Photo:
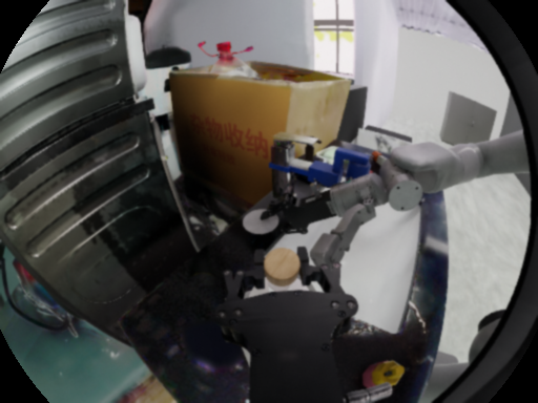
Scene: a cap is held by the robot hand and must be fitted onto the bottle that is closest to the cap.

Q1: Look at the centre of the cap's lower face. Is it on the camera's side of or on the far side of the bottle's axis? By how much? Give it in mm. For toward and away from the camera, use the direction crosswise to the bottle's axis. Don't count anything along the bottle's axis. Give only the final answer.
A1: camera's side, 3 mm
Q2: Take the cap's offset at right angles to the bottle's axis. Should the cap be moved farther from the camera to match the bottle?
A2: Yes
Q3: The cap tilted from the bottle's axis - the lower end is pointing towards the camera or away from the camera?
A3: away
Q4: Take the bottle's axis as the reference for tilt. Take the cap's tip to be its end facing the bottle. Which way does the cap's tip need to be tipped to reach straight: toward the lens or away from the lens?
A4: Toward the lens, by 9°.
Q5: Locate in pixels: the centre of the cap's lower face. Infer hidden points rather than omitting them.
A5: (281, 270)
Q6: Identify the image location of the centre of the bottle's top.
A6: (280, 281)
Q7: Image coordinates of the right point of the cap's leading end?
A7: (298, 270)
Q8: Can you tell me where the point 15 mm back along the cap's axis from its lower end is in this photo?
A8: (281, 263)
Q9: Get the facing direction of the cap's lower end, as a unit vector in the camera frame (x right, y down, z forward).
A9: [0.05, 0.69, 0.73]
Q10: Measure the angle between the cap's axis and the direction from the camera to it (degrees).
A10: 24°
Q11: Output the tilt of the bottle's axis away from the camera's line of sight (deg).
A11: 30°
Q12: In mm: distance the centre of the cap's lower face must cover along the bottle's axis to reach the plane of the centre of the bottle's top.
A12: 25 mm
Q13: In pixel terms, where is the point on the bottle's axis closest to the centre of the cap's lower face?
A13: (279, 268)
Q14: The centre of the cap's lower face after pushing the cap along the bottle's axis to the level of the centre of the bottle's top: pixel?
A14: (281, 284)
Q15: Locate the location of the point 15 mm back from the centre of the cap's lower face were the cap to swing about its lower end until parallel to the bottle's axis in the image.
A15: (281, 261)
